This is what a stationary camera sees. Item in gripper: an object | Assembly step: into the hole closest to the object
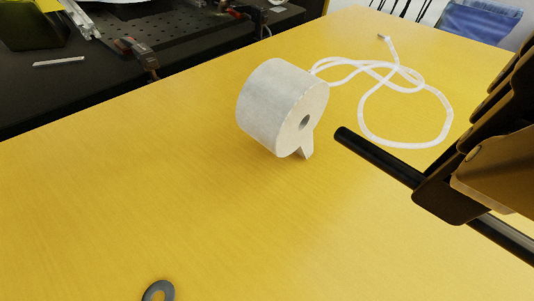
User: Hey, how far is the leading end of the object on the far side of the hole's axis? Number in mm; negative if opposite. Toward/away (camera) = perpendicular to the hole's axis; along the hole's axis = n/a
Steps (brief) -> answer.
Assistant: Leading end at (336, 131), hole at (304, 122)
Gap along the axis ≈ 22.6 mm
Pushed straight in, it lands at (306, 113)
Its miss has a component of 3.1 px to the near side
Scale that way ≈ 0.5 px/mm
Offset = 3.1 / 0.5 = 6.2 mm
Answer: -6.2
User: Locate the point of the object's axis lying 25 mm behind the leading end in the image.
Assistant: (374, 155)
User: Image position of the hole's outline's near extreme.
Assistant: (301, 121)
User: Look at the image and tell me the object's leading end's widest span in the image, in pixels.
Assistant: 16
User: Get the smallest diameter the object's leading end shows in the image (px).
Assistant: 3
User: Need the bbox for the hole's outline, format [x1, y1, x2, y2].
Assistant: [298, 114, 309, 130]
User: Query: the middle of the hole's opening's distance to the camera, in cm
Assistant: 14.3 cm
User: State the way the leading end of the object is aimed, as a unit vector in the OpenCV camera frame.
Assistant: [-0.72, -0.57, 0.40]
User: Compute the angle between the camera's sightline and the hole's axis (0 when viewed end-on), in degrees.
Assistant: 71
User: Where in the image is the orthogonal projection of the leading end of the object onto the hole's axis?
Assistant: (332, 140)
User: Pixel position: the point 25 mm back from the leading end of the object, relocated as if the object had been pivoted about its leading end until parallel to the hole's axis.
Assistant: (374, 154)
